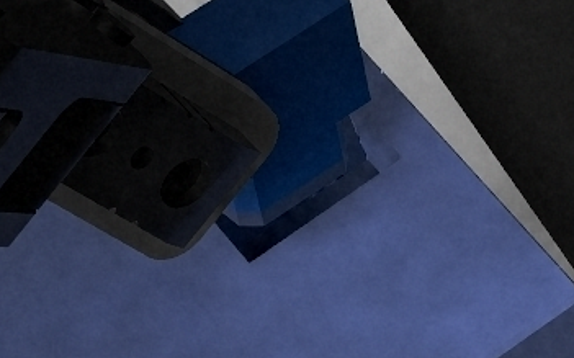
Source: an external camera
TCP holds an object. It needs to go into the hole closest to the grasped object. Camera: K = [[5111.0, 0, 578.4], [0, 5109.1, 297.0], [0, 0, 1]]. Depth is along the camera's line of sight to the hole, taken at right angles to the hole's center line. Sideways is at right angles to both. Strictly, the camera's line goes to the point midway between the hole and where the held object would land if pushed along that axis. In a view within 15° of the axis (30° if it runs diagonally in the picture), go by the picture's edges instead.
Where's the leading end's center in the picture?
[284, 182]
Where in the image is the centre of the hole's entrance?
[294, 174]
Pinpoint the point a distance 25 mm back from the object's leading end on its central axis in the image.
[248, 26]
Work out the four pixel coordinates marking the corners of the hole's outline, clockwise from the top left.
[187, 191], [339, 87], [402, 157], [249, 263]
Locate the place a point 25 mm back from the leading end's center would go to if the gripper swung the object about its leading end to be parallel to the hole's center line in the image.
[232, 61]
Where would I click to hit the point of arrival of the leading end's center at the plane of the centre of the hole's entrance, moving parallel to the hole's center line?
[293, 205]
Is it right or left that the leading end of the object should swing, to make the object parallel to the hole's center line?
Right
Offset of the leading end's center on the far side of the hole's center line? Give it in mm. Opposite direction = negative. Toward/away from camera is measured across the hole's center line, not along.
-4.3
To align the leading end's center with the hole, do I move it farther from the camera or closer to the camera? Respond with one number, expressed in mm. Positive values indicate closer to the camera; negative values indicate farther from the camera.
-4.3
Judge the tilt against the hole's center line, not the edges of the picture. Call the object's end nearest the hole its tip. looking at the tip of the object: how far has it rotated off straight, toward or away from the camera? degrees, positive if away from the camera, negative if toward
-10°
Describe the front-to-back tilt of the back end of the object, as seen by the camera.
Leaning away from the camera
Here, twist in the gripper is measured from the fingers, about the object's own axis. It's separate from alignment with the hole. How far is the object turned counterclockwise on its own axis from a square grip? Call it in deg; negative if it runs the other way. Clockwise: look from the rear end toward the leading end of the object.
7
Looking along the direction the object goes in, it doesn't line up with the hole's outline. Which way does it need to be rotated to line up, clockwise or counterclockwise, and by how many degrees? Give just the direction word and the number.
clockwise 7
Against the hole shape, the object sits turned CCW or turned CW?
CCW
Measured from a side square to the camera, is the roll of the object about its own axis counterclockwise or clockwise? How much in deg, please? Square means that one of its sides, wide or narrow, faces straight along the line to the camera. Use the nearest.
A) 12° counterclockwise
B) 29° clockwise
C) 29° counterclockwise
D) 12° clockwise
C
